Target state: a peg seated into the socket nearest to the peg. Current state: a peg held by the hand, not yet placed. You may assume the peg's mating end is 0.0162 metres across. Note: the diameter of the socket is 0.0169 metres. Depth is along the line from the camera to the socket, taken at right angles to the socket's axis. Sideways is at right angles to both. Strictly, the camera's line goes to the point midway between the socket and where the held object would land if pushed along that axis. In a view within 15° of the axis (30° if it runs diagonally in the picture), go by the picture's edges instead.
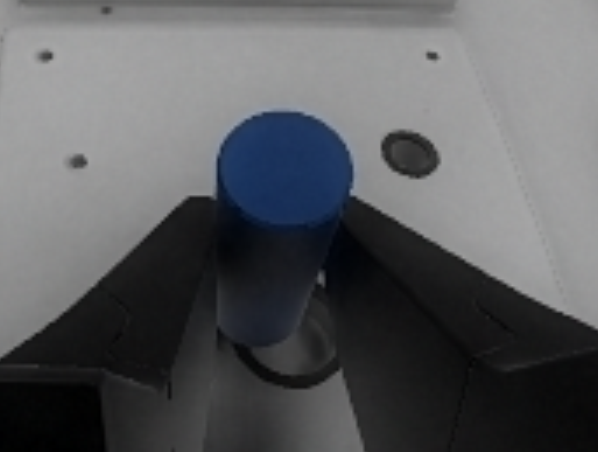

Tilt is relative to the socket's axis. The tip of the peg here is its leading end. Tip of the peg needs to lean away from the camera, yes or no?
No
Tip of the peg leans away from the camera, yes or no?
Yes
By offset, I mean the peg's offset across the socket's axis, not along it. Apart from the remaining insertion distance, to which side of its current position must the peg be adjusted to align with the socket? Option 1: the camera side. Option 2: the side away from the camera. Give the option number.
1
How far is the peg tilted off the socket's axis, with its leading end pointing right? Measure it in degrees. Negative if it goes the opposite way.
+1
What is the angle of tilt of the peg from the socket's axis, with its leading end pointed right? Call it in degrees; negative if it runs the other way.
+1
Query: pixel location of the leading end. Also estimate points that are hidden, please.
(257, 303)
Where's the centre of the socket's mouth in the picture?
(292, 330)
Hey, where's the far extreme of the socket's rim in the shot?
(306, 290)
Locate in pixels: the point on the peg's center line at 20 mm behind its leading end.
(266, 261)
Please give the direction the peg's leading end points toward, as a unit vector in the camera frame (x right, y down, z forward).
[-0.02, 0.57, 0.82]
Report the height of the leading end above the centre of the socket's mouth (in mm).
2.5 mm
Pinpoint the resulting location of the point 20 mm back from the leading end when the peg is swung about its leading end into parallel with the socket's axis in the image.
(275, 244)
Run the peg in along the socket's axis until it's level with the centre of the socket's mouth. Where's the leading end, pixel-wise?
(255, 309)
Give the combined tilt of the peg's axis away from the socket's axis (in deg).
9 degrees
